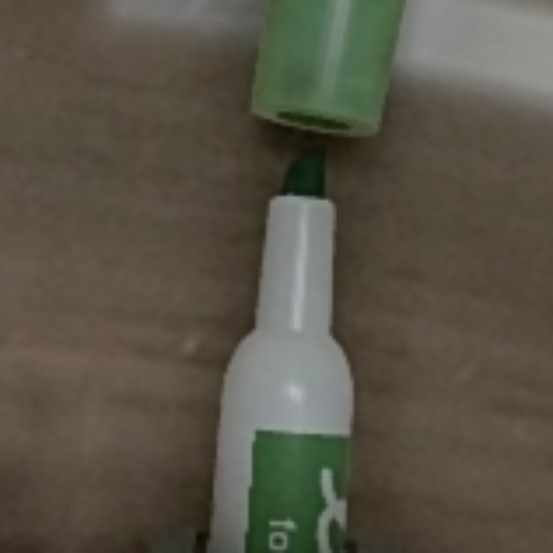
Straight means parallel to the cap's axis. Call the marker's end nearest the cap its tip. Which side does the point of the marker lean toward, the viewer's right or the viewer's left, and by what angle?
The viewer's left, 6.0°
